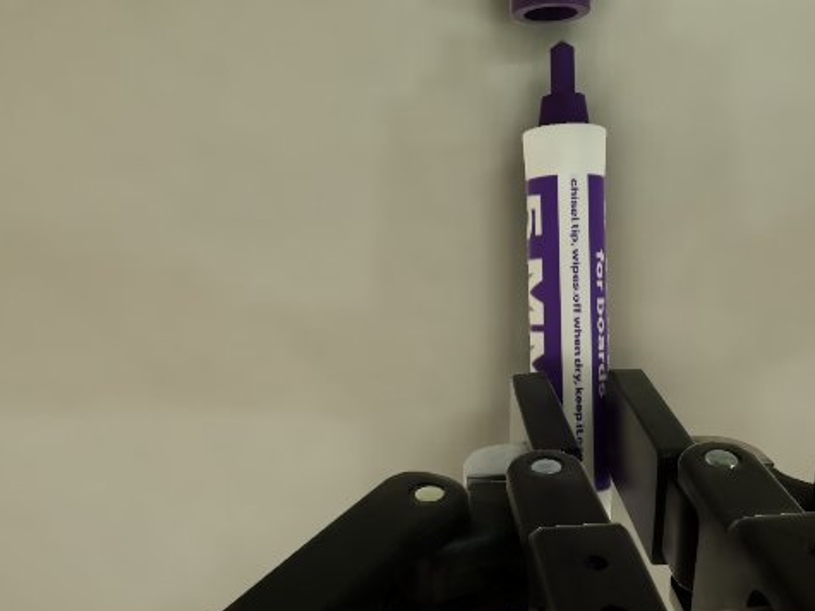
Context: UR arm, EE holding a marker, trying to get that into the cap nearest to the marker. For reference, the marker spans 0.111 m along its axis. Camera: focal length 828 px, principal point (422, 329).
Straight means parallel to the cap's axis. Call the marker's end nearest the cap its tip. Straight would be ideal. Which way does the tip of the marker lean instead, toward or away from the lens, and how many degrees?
Away from the lens, 4°
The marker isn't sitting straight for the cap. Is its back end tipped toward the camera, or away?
Toward
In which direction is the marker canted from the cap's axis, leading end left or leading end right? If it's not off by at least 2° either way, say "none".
none
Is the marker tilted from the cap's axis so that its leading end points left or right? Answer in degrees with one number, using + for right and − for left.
-1
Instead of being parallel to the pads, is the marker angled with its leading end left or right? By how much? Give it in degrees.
1° right
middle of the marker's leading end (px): (561, 39)
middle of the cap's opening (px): (550, 14)
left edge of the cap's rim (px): (523, 15)
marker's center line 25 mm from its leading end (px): (564, 160)
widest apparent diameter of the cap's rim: 54 px
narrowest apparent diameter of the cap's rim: 15 px
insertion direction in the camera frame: [-0.02, -1.00, -0.10]
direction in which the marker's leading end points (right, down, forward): [-0.03, -1.00, -0.02]
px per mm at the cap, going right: 4.8
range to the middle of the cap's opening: 18.7 cm
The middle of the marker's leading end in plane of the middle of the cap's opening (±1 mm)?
no
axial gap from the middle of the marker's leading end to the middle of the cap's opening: 6 mm
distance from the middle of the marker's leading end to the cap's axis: 3 mm
